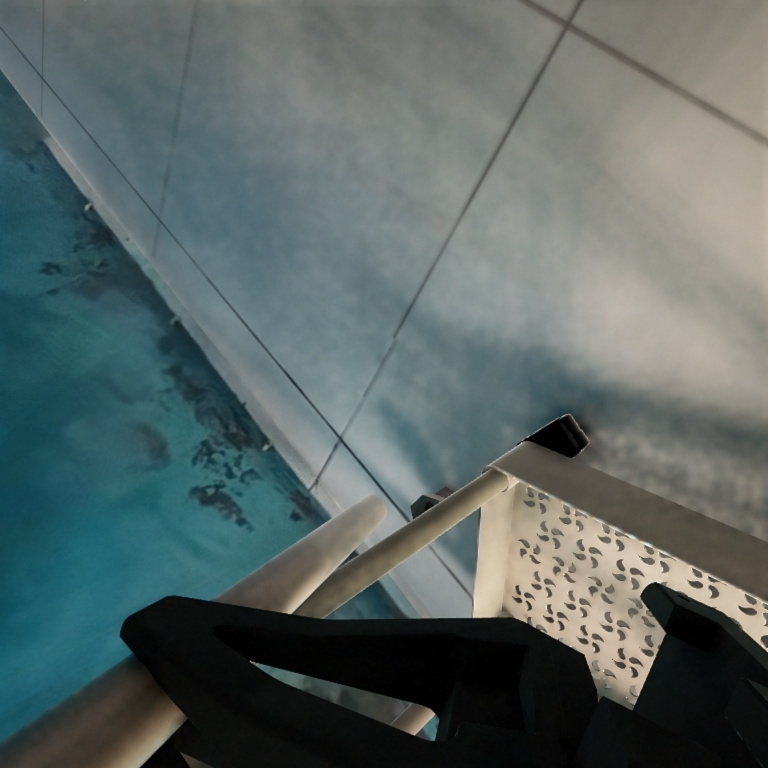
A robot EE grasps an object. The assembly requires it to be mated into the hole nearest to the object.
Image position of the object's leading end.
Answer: (372, 510)
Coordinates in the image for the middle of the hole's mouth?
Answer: (426, 511)
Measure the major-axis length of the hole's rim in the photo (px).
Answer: 22
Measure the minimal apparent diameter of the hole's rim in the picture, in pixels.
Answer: 21
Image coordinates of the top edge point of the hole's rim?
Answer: (425, 500)
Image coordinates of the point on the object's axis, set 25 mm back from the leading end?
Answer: (360, 519)
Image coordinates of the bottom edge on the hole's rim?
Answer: (426, 523)
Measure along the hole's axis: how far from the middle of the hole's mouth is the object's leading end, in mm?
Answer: Unclear when looking along the axis: roughly 137 to 182 mm. A side view would help.
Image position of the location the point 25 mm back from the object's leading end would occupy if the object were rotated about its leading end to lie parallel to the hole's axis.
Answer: (355, 512)
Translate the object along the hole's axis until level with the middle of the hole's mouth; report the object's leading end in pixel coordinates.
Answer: (436, 502)
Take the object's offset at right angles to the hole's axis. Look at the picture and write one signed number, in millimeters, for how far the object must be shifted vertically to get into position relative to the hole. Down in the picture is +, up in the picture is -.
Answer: +7 mm
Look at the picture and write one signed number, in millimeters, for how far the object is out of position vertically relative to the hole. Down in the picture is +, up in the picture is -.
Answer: -7 mm
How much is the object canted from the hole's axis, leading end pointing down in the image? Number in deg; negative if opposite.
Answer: -8
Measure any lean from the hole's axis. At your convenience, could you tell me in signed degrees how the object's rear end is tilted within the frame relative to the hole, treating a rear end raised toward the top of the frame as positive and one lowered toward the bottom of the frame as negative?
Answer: -8°
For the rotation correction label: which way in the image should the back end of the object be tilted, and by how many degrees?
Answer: Left, 6°
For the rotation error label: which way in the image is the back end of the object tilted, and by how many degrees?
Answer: Right, 6°
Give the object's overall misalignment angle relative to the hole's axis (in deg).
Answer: 10
